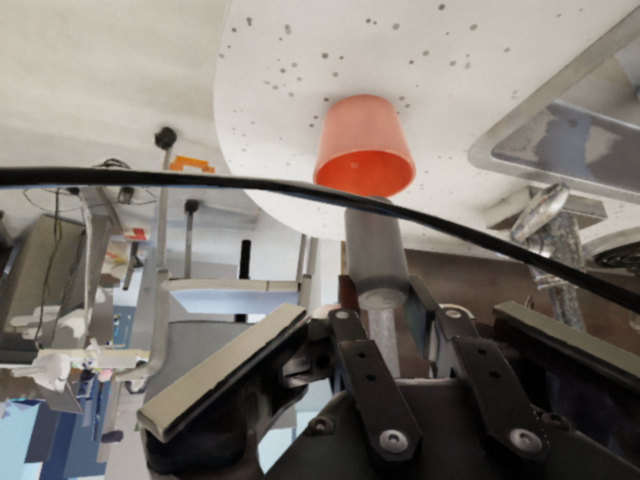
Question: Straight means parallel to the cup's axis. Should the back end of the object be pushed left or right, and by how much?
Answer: Left, 3°

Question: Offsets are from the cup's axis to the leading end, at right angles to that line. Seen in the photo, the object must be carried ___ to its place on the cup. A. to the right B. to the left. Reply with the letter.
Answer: B

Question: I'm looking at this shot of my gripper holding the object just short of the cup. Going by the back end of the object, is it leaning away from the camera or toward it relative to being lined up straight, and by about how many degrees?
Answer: Toward the camera, 15°
